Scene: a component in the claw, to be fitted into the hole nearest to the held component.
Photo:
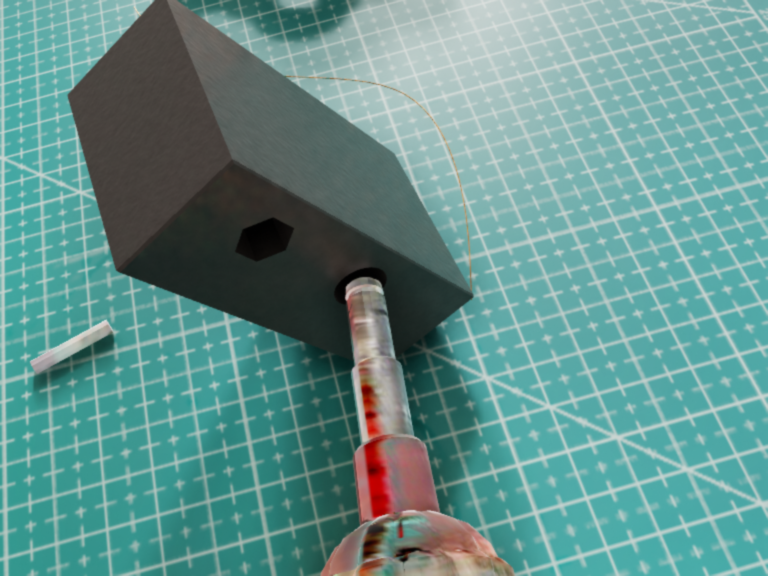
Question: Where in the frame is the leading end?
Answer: [362, 285]
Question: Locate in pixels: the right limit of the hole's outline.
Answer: [386, 274]
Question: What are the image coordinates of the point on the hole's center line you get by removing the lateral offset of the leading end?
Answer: [363, 292]
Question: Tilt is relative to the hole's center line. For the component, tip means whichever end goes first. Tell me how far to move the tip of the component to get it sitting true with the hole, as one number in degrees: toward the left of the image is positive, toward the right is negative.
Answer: 13°
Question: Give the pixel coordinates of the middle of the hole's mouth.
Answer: [360, 286]
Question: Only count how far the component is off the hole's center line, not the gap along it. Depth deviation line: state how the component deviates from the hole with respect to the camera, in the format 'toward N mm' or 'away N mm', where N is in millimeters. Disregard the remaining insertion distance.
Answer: toward 2 mm
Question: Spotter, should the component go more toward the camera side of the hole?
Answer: No
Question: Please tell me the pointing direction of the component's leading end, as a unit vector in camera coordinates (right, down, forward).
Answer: [-0.14, -0.81, 0.57]
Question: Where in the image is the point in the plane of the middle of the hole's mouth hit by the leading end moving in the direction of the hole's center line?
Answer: [360, 280]
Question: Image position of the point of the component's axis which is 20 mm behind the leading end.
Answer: [378, 383]
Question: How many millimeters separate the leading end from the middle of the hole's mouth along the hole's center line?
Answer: 1 mm
